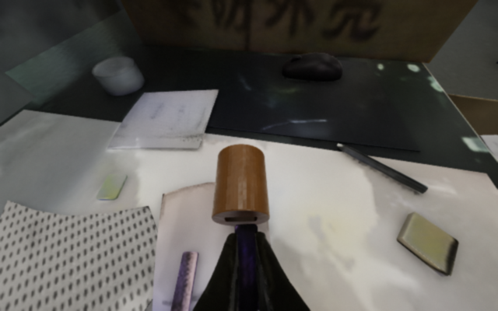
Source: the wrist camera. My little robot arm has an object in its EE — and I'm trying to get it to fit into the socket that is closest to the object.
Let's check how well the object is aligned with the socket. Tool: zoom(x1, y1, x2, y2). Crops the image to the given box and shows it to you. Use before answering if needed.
zoom(170, 161, 320, 311)
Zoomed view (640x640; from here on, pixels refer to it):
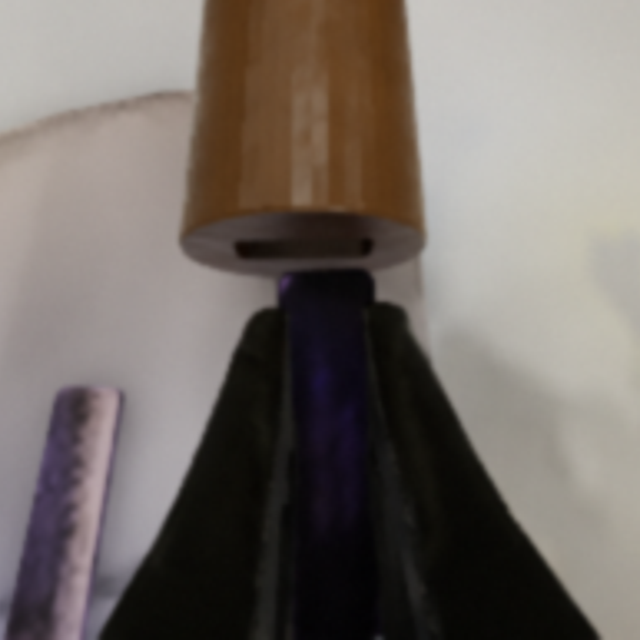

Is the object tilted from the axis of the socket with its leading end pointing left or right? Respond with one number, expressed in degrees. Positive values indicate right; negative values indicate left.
-2

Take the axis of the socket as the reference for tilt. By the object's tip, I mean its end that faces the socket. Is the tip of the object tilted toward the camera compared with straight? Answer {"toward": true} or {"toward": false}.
{"toward": true}

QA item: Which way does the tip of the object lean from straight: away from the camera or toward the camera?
The tip leans 16° toward the camera.

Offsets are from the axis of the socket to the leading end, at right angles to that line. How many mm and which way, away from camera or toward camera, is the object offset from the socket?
4 mm away from the camera.

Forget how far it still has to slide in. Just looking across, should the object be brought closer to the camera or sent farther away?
closer

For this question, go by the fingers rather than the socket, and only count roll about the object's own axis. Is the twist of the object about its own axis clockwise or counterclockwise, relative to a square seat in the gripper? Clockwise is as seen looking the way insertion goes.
clockwise
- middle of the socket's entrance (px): [304, 249]
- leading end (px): [325, 269]
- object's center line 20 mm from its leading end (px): [330, 445]
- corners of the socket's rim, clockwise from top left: [231, 240], [374, 238], [371, 257], [238, 259]
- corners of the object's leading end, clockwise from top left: [276, 271], [369, 266], [374, 267], [278, 272]
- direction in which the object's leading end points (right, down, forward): [-0.04, -0.94, 0.34]
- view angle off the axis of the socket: 75°
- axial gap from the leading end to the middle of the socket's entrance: 2 mm
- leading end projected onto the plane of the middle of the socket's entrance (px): [325, 256]
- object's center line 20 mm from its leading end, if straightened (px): [327, 451]
